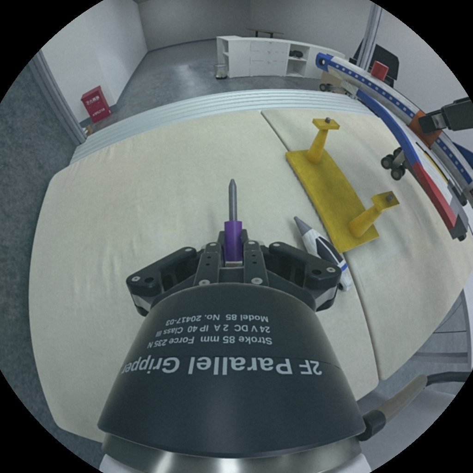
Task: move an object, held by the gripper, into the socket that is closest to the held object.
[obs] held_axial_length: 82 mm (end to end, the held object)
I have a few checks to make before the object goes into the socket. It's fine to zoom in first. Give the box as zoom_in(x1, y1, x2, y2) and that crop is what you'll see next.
zoom_in(210, 200, 310, 300)
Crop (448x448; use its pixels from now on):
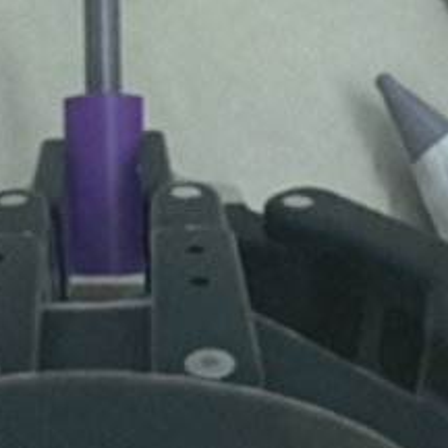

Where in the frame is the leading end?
[106, 273]

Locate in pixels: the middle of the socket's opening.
[168, 300]

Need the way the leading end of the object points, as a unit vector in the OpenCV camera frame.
[0.02, 1.00, -0.06]

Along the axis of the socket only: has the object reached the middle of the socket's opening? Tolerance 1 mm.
no

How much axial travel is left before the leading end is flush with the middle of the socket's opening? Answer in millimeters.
5.9 mm

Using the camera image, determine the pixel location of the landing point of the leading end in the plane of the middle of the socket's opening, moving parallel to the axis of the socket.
[106, 300]

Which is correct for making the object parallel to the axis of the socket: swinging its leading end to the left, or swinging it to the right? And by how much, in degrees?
1 deg left

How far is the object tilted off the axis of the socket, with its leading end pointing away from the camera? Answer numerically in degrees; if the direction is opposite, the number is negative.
-10
